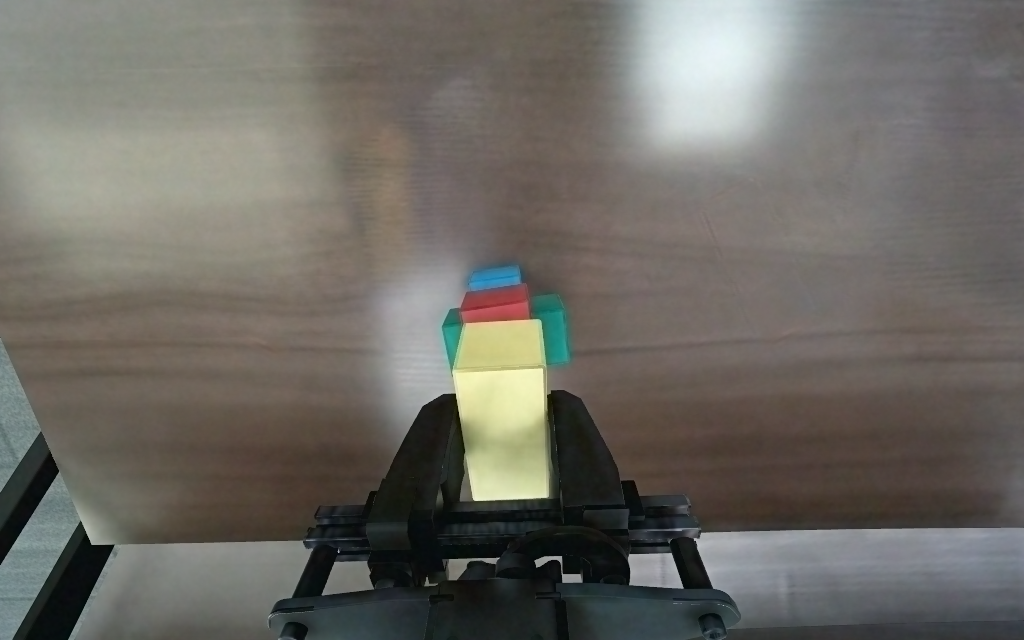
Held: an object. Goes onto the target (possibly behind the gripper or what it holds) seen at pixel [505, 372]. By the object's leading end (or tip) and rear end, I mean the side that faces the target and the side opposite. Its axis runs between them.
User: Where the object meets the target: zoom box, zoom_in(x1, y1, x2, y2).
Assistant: zoom_in(340, 220, 650, 530)
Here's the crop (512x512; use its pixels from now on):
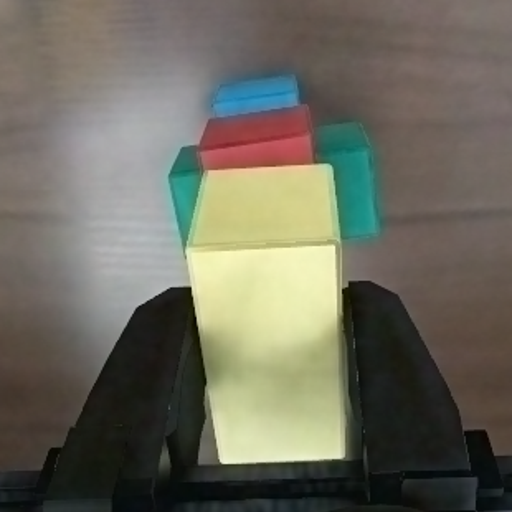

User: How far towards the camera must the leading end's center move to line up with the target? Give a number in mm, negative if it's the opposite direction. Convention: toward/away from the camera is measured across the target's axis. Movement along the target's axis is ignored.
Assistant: 0

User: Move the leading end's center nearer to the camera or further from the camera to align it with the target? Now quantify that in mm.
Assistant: 0 mm

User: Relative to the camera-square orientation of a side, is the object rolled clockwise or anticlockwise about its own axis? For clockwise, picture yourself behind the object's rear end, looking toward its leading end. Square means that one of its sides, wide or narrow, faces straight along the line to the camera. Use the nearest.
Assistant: Anticlockwise

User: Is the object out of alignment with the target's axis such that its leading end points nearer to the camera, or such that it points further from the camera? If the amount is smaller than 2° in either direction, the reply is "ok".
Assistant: Nearer

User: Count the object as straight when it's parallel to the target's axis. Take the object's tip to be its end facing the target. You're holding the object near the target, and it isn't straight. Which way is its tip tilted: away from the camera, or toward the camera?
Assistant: toward

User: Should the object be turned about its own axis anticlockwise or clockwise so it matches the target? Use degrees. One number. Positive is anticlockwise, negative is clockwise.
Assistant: 5

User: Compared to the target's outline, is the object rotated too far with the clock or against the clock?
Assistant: with

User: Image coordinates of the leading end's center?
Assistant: [275, 277]

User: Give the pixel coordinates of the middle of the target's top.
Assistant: [273, 252]

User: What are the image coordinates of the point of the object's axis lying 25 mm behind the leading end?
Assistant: [274, 354]

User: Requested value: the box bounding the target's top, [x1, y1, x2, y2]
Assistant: [194, 130, 344, 360]

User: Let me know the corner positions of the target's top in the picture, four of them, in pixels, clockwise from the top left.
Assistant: [194, 147], [313, 130], [344, 345], [236, 360]

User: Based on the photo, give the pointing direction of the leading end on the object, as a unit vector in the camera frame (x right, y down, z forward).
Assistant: [-0.01, -0.50, 0.87]

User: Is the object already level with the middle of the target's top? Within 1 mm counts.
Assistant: No

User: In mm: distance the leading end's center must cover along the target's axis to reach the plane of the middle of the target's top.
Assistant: 14 mm

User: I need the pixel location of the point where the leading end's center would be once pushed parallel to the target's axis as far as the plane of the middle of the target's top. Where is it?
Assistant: [275, 252]
